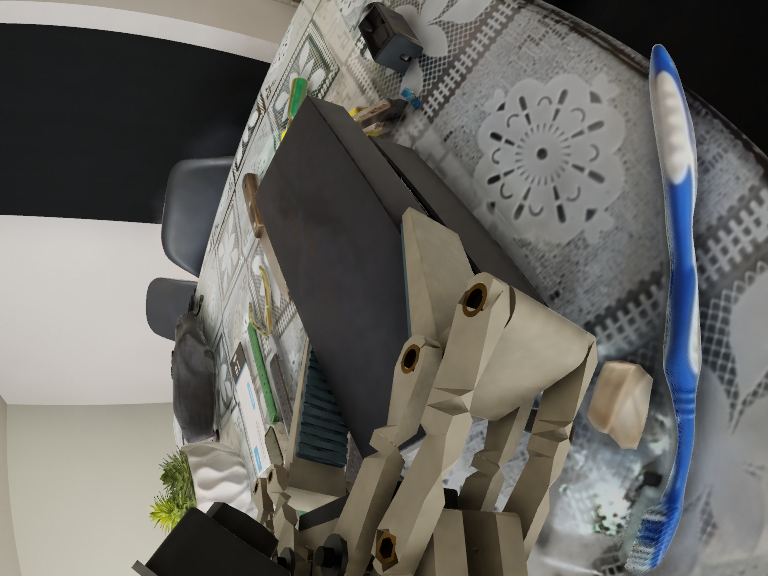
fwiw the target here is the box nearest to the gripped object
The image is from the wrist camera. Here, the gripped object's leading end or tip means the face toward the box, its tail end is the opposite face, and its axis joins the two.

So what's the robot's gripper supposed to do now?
Tilt the gripped object's tail end 6° away from the camera, pivoting on its leading end. Turn it 5° counterclockwise, as seen from its tail end. Move the gripped object 5 mm away from the camera. Then push it straight on.

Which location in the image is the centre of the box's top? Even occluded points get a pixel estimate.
(399, 263)

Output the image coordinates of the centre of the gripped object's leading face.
(371, 259)

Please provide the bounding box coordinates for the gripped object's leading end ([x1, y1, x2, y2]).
[287, 104, 533, 455]

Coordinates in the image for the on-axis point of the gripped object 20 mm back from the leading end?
(333, 257)

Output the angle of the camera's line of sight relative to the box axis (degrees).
50°

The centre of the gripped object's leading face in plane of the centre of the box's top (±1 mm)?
no

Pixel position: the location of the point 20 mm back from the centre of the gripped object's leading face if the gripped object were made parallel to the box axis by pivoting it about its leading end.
(330, 256)

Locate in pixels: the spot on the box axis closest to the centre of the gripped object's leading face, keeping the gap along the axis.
(365, 260)

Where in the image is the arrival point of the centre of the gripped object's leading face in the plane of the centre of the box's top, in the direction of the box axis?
(406, 262)
